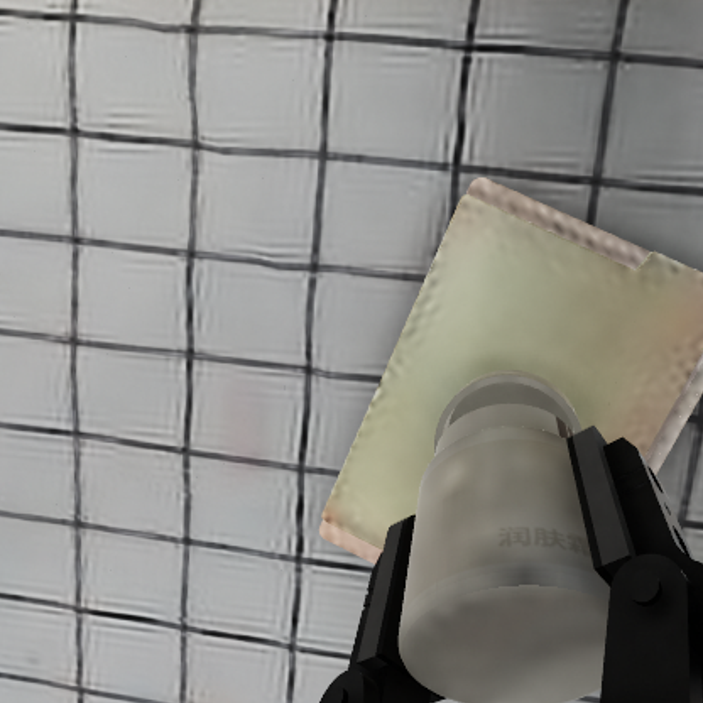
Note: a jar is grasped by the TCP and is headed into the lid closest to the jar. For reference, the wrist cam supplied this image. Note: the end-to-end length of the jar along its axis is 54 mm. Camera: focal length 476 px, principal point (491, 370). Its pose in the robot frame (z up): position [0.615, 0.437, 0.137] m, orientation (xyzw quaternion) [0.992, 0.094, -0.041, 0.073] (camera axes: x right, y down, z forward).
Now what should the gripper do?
Tilt the jar's rear end 10 degrees left and 24 degrees to the near side, pivoting on its leading end. Then guide it straight in.
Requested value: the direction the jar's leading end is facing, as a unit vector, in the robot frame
[-0.18, 0.40, -0.90]
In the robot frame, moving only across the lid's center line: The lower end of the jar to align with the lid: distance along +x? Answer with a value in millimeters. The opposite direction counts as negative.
0
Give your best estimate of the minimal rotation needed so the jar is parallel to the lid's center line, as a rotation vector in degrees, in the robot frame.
[-24, -11, 0]
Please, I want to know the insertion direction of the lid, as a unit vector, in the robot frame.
[0.00, 0.00, -1.00]
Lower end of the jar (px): (507, 461)
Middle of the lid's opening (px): (508, 449)
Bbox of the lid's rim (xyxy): [440, 381, 577, 514]
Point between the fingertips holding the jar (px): (507, 511)
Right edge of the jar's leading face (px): (578, 467)
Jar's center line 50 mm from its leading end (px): (518, 638)
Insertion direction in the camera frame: [0.09, -0.14, 0.99]
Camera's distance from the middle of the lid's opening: 15.0 cm
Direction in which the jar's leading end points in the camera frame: [-0.02, -0.54, 0.84]
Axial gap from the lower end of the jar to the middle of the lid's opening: 11 mm
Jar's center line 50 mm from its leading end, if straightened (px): (490, 550)
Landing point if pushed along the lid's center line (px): (509, 450)
